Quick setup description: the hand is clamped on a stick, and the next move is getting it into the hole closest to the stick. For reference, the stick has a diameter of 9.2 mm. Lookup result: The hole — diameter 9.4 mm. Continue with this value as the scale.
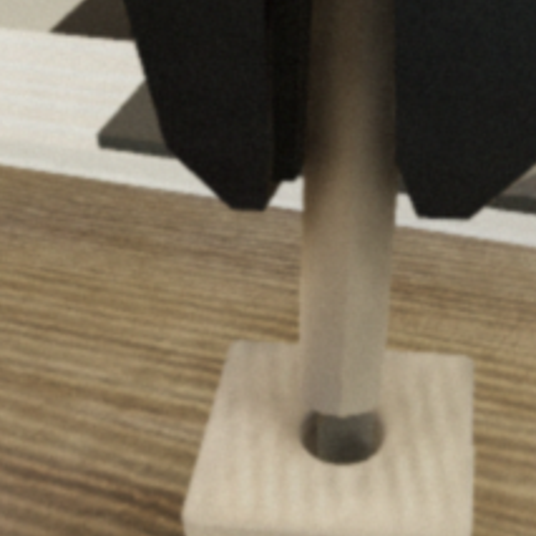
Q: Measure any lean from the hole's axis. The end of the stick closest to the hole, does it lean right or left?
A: It leans left.
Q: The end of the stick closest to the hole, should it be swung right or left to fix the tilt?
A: It should be swung right.
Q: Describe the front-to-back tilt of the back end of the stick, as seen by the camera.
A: Leaning away from the camera
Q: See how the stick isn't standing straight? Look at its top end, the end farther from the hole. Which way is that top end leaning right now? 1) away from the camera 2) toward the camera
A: 1
